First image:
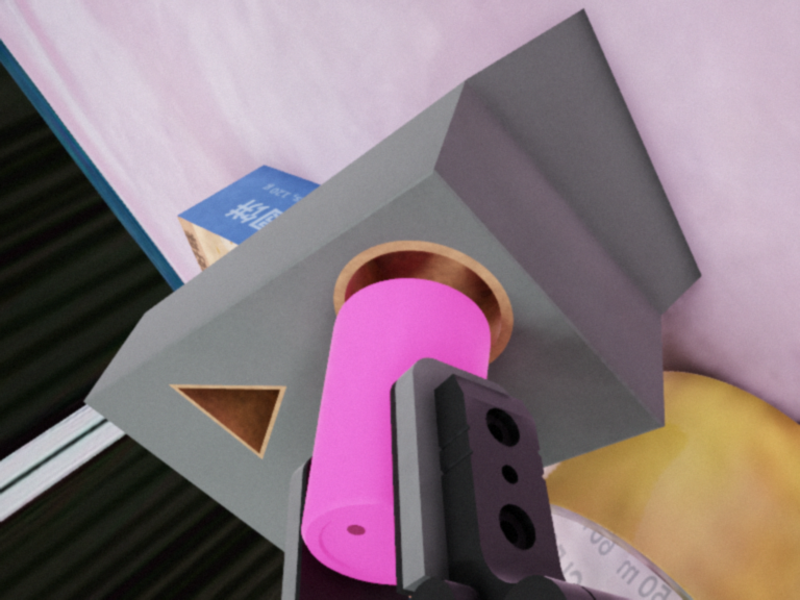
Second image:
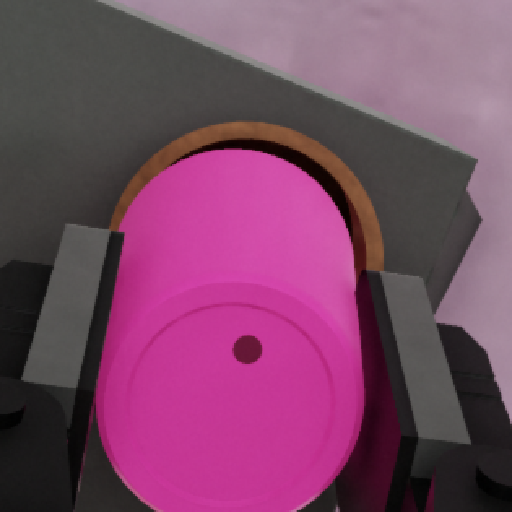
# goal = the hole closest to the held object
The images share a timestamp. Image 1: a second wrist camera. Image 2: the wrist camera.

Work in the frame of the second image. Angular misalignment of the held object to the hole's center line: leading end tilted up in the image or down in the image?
up
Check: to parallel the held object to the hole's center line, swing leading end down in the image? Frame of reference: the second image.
yes
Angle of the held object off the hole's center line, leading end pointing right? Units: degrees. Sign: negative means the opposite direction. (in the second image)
-1
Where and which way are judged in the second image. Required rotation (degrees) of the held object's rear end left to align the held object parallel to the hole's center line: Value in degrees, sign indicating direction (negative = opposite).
+1
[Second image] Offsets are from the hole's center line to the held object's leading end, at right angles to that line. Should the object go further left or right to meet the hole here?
right
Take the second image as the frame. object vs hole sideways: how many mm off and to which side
1.7 mm, left
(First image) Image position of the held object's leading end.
(412, 335)
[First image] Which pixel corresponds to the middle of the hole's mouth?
(421, 314)
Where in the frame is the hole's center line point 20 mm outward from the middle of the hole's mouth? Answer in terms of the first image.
(400, 384)
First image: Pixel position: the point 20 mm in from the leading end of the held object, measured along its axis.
(403, 413)
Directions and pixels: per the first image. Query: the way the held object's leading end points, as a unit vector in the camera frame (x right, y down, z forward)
[0.09, -0.69, 0.72]
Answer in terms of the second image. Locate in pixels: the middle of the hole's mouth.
(245, 260)
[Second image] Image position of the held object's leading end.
(233, 265)
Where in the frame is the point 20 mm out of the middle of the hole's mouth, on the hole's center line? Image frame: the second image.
(247, 288)
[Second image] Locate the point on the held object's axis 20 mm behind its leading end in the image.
(235, 317)
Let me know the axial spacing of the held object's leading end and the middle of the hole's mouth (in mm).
5.2 mm
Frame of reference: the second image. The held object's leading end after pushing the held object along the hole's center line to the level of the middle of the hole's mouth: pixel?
(232, 258)
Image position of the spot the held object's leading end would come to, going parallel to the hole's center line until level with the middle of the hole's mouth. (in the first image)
(417, 318)
